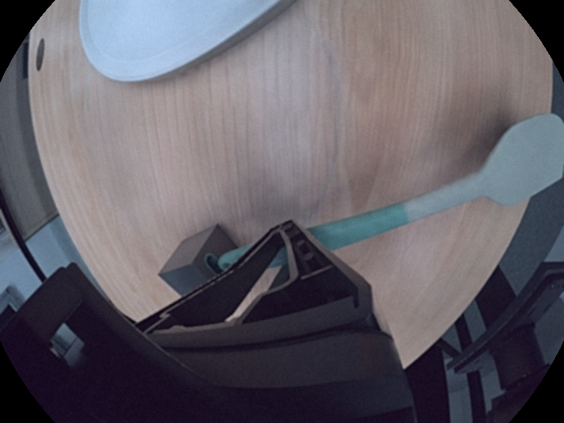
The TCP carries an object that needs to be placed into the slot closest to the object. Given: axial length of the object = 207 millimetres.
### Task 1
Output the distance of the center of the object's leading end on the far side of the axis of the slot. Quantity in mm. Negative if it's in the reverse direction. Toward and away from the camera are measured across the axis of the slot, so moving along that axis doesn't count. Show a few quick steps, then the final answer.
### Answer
Leading end at [221, 266], slot at [216, 266]
Gap along the axis ≈ 2.0 mm
Pushed straight in, it lands at [219, 266]
Its miss has a component of 2.6 px farther from the camera
Scale that way ≈ 1.18 px/mm
Offset = 2.6 / 1.18 = 2.2 mm
Answer: 2.2

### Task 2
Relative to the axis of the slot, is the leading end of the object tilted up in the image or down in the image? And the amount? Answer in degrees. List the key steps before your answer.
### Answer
Leading end at [221, 266]
50 mm back along its center line: [292, 247]
If it were straight, that would be at [291, 244]
The difference has a component of 2.7 px down in the image
At about 2.08 px/mm, that's 2.7 / 2.08 = 1.3 mm
Its back end leans asin(1.3 / 50) = 1° that way, so its leading end points up in the image
Answer: up, 1 deg

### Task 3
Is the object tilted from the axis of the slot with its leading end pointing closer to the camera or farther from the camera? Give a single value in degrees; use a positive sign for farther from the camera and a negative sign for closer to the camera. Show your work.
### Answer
Leading end at [221, 266]
50 mm back along its center line: [292, 247]
If it were straight, that would be at [291, 244]
The difference has a component of 0.8 px closer to the camera
At about 0.93 px/mm, that's 0.8 / 0.93 = 0.9 mm
Its back end leans asin(0.9 / 50) = 1° that way, so its leading end points farther from the camera
Answer: 1

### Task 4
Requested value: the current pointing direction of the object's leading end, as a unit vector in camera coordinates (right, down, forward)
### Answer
[-0.83, 0.32, 0.45]
